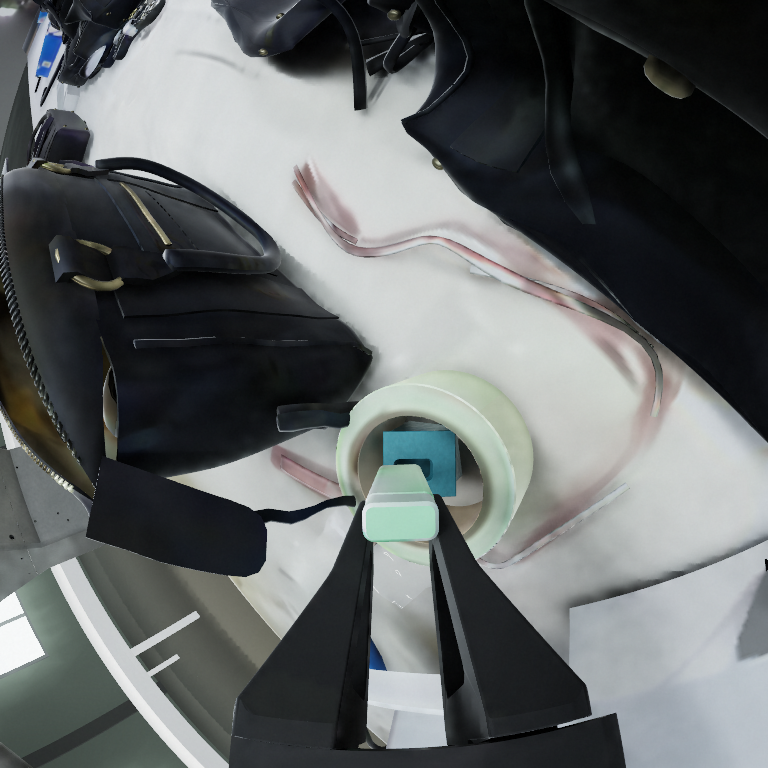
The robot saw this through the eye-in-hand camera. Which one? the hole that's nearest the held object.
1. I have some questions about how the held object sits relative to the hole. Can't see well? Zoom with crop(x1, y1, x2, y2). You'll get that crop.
crop(340, 400, 450, 510)
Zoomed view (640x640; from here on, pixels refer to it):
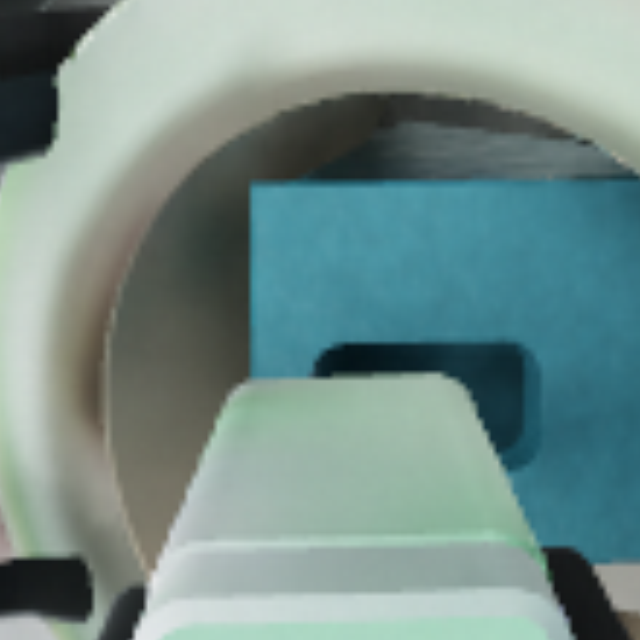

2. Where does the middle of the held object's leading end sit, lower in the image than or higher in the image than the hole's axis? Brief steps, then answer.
Leading end at x=348, y=442, hole at x=426, y=407
Gap along the axis ≈ 21.0 mm
Pushed straight in, it lands at x=350, y=426
Its miss has a component of 17.8 px toward the bottom of the picture
Scale that way ≈ 10.97 px/mm
Offset = 17.8 / 10.97 = 1.6 mm
So: Lower

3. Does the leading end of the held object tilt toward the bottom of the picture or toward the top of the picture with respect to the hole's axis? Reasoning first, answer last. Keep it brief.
Leading end at x=348, y=442
50 mm back along its center line: x=350, y=558
If it were straight, that would be at x=341, y=503
The difference has a component of 56.1 px toward the bottom of the picture
At about 16.51 px/mm, that's 56.1 / 16.51 = 3.4 mm
Its tail end leans asin(3.4 / 50) = 4° that way, so its leading end points toward the top of the picture
So: Up

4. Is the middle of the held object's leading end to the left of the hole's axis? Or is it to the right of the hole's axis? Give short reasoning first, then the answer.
Leading end at x=348, y=442, hole at x=426, y=407
Gap along the axis ≈ 21.0 mm
Pushed straight in, it lands at x=350, y=426
Its miss has a component of 75.9 px left
Scale that way ≈ 11.07 px/mm
Offset = 75.9 / 11.07 = 6.9 mm
So: Left
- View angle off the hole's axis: 4°
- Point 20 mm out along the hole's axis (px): x=432, y=421
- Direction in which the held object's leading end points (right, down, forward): [0.04, 0.09, 0.99]
